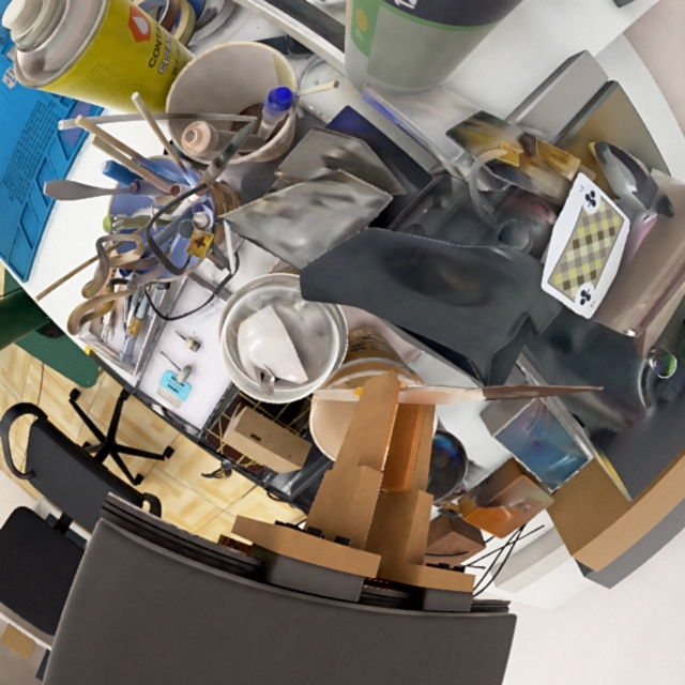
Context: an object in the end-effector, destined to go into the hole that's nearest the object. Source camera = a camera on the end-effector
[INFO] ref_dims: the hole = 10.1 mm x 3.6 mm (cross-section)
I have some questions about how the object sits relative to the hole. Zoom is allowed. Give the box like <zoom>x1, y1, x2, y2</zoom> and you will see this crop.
<zoom>230, 340, 380, 490</zoom>
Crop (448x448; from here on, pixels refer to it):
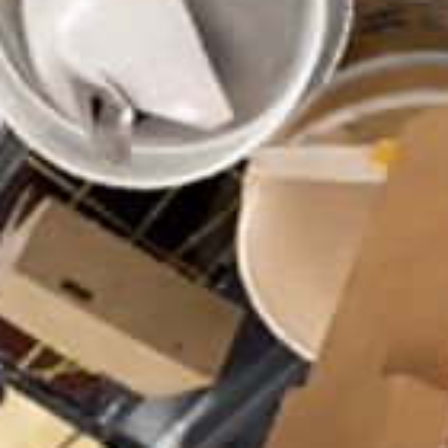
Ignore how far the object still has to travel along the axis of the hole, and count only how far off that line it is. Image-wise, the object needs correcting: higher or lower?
Lower
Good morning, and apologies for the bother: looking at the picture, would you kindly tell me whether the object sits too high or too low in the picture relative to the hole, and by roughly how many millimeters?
Too high, by 1.5 mm
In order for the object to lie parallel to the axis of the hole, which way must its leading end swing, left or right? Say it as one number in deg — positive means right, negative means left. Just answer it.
-2
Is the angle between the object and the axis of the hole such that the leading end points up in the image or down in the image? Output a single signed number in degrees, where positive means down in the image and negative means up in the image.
-19
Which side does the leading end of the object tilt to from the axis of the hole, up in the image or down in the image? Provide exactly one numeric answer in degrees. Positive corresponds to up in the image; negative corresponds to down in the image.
+19
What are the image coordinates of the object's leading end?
[258, 161]
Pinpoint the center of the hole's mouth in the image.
[77, 290]
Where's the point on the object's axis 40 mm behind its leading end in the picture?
[357, 161]
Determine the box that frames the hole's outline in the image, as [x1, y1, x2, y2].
[60, 278, 92, 303]
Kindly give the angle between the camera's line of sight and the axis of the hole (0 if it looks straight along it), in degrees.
20°
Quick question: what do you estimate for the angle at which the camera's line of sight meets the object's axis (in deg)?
22°
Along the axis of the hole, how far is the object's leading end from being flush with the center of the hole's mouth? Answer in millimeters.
Can't tell exactly at this size: probably 97 to 129 mm. A closer look would help.
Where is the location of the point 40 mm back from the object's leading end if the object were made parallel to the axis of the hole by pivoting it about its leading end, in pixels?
[372, 83]
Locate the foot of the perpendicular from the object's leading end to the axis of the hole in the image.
[265, 170]
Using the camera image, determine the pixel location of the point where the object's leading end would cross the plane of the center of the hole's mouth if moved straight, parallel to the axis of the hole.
[72, 284]
